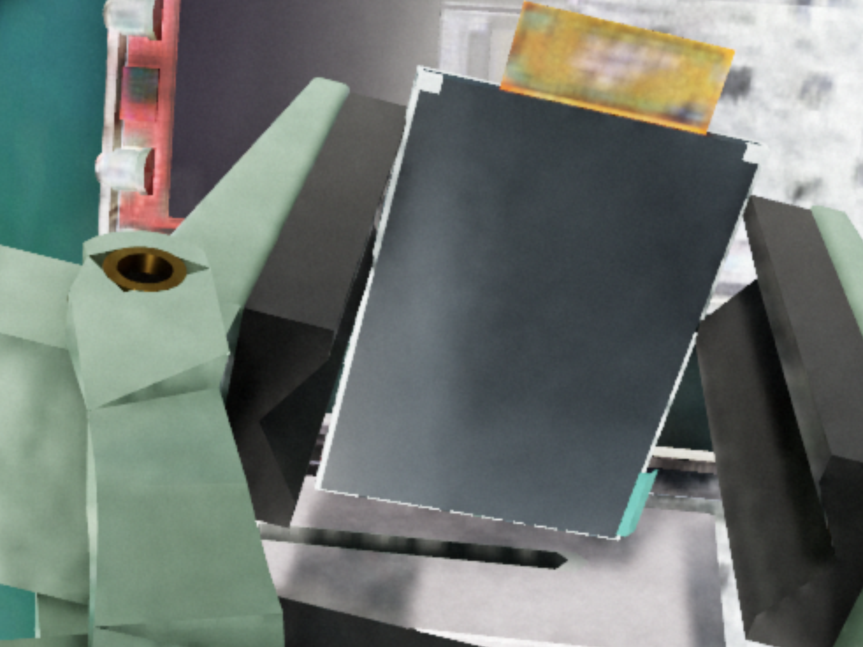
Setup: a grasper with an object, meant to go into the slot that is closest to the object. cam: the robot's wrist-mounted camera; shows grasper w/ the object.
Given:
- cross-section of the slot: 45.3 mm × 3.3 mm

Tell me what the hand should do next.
Swing the object's tail end 13 degrees left and 5 degrees toward the camera, pivoting on its leading end. Turn it 9 degrees clockwise, as seen from its tail end. Move the object 0.92 cm left and 0.45 cm away from the camera. Then slide it straight in.
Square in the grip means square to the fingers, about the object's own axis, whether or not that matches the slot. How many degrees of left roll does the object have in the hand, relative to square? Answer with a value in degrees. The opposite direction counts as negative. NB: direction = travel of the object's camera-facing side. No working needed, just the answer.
-7
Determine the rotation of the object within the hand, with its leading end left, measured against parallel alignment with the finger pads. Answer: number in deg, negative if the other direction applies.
0
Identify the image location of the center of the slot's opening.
(410, 546)
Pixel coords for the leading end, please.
(475, 515)
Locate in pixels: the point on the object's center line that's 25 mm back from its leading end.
(522, 363)
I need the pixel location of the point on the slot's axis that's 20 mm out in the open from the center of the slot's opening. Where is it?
(408, 439)
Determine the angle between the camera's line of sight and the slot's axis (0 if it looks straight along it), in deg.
44 degrees
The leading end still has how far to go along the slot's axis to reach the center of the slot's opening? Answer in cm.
1.06 cm
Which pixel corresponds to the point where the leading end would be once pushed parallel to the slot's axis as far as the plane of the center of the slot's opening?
(474, 570)
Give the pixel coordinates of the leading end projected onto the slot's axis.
(409, 491)
